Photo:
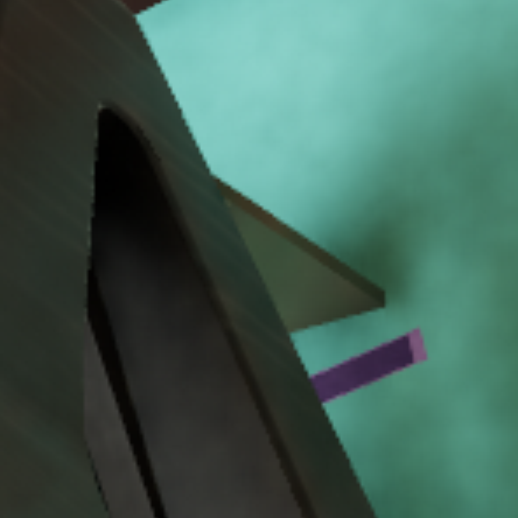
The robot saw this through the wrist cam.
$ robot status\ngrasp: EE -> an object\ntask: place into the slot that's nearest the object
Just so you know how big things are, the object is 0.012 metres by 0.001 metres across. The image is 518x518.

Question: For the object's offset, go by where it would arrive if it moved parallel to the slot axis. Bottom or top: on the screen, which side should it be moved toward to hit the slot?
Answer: bottom
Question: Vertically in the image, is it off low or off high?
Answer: High
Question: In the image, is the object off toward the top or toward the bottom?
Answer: Top
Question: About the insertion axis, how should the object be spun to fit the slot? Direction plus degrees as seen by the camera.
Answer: CCW 10°
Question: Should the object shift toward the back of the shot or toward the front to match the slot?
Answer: Toward the front
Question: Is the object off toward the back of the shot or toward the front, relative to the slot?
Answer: Toward the back
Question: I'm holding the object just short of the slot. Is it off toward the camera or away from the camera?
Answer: It's off away from the camera.
